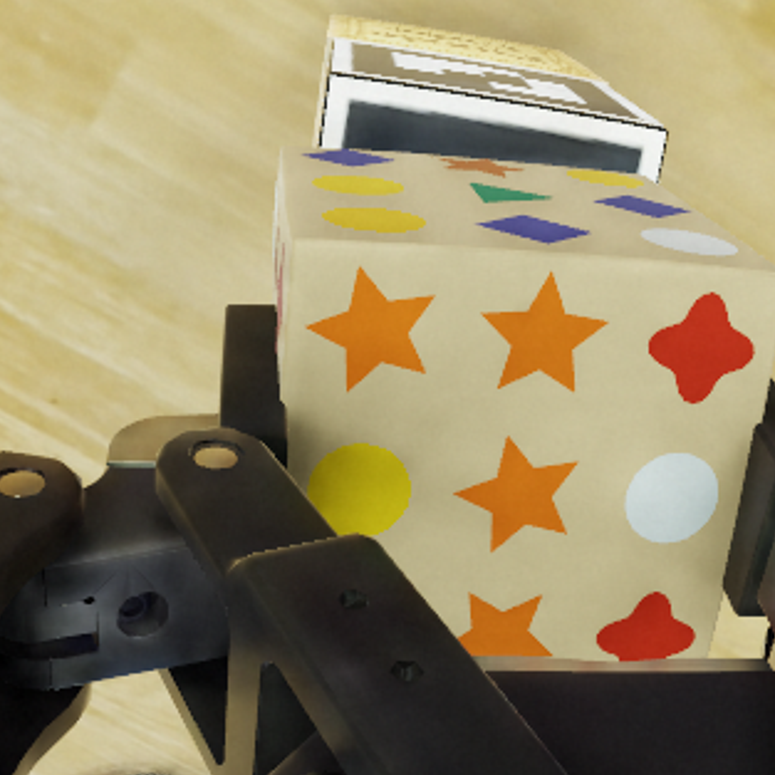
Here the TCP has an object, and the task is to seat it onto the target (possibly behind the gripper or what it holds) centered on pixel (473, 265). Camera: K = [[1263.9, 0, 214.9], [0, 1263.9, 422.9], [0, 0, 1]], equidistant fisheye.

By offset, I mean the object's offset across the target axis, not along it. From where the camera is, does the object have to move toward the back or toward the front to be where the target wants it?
front
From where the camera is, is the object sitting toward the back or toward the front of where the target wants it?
back
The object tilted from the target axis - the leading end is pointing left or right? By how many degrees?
4° left
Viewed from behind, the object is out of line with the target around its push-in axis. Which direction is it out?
Counterclockwise
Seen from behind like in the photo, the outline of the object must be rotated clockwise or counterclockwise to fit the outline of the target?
clockwise
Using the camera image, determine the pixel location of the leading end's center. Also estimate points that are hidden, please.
(451, 337)
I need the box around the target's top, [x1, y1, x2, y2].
[280, 70, 671, 445]
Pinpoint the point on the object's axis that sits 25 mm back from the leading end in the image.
(476, 394)
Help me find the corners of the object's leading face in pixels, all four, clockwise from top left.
(280, 144), (650, 173), (597, 510), (258, 494)
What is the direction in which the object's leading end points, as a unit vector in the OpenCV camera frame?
[0.03, -0.38, 0.93]
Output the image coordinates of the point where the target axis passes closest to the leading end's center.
(479, 285)
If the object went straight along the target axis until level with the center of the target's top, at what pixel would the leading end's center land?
(446, 315)
